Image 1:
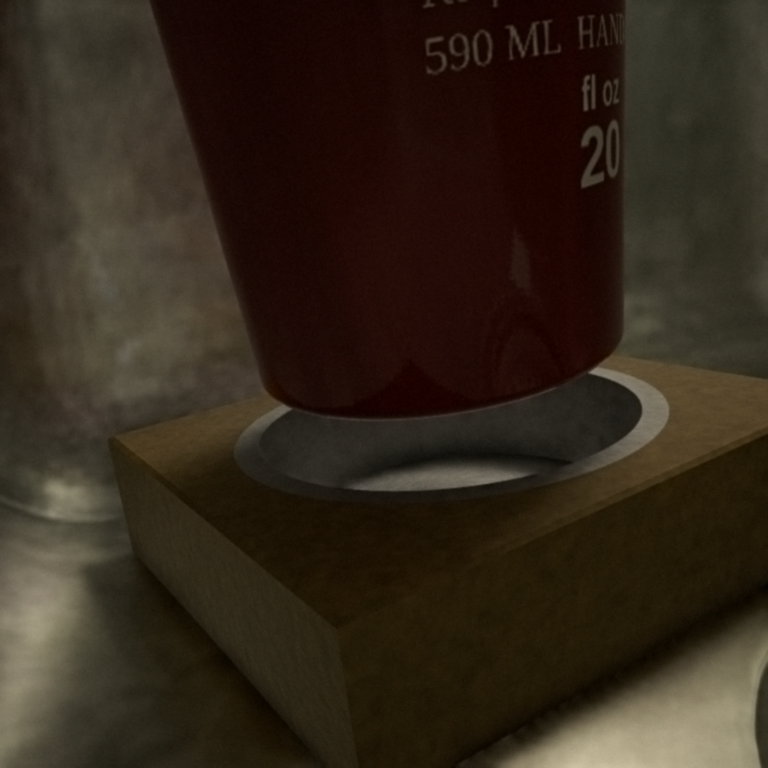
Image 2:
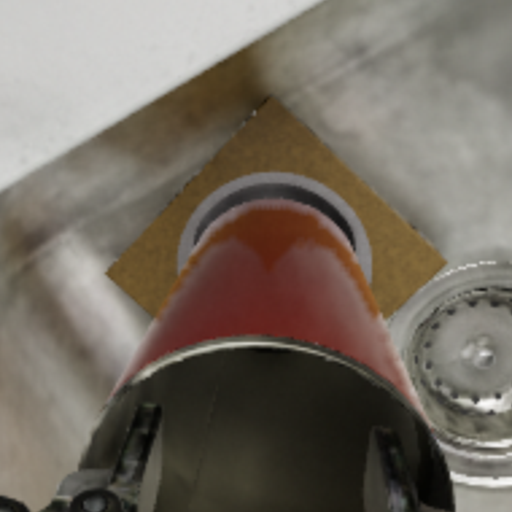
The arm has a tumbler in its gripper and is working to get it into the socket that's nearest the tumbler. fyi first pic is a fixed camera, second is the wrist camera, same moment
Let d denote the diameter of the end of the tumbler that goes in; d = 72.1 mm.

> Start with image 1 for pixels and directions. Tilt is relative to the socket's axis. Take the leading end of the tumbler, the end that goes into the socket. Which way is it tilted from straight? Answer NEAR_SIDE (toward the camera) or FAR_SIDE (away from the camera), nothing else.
FAR_SIDE
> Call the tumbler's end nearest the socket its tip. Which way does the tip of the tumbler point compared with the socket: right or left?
Right
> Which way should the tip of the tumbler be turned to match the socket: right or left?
Left
